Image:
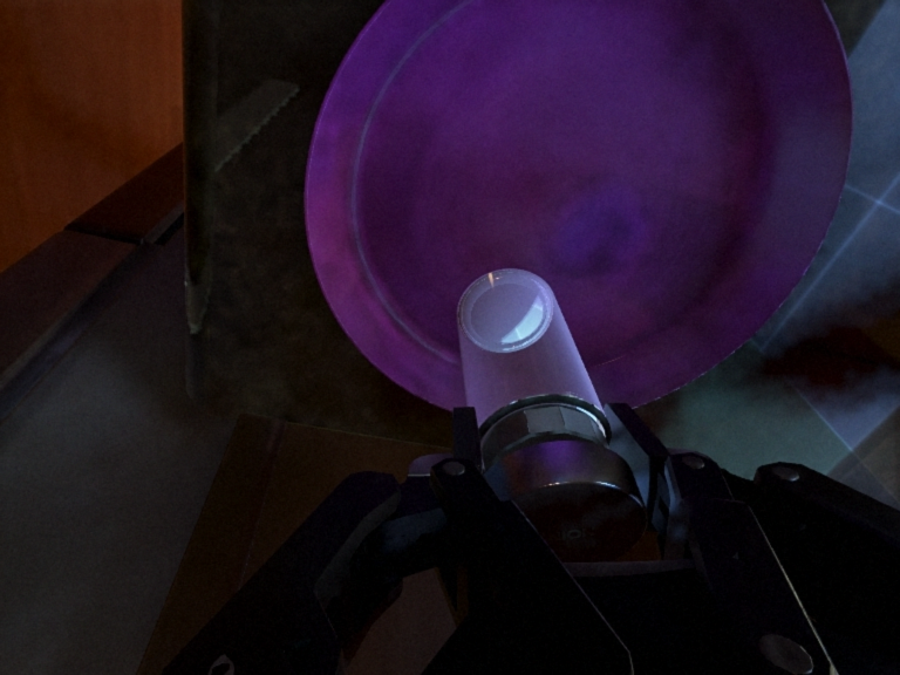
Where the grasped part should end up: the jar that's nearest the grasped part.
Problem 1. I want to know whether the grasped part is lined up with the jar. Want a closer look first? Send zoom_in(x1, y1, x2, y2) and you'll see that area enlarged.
zoom_in(410, 340, 690, 620)
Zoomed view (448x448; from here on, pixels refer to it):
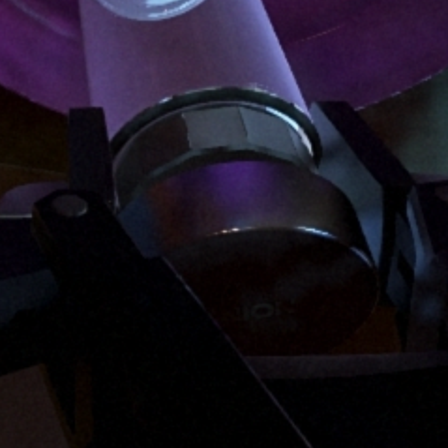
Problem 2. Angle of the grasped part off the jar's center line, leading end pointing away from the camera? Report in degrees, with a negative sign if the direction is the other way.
-2
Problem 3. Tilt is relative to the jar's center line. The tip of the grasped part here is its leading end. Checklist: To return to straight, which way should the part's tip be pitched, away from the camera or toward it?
The tip should be pitched 2° away from the camera.
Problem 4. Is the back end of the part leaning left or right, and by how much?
Left, 2°
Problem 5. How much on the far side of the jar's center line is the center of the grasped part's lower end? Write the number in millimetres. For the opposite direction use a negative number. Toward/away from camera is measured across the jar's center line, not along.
-2
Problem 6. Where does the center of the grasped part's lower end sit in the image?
(229, 244)
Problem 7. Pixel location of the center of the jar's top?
(222, 216)
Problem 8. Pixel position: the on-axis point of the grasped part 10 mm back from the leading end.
(241, 296)
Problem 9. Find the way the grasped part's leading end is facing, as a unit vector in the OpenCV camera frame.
[-0.03, -0.61, 0.79]
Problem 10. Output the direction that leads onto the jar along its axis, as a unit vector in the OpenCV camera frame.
[-0.05, -0.58, 0.81]
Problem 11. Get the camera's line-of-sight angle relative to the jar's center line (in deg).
52
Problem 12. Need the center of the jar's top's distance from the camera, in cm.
15.6 cm
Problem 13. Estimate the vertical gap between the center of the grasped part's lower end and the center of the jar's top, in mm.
8
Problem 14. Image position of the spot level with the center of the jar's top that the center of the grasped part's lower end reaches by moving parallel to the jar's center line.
(220, 208)
